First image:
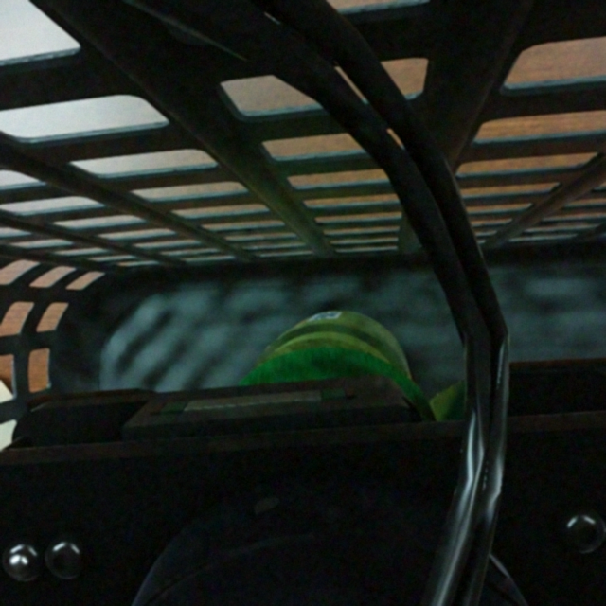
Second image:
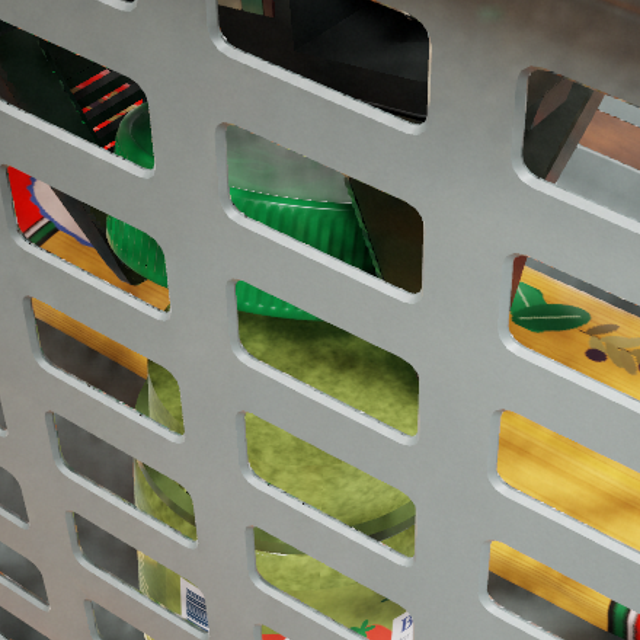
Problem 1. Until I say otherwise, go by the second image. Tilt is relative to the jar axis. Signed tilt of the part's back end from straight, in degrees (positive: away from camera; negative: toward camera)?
+18°

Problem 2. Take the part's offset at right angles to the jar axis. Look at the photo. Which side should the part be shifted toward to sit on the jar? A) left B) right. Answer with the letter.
B

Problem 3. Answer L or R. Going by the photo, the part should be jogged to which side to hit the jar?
R

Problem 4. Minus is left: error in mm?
-3.0 mm

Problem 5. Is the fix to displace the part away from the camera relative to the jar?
No

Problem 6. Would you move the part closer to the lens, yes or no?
Yes

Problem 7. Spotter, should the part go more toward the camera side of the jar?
Yes

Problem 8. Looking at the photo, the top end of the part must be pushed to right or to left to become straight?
left

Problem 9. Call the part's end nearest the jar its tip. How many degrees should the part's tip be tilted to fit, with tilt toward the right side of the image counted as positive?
5°
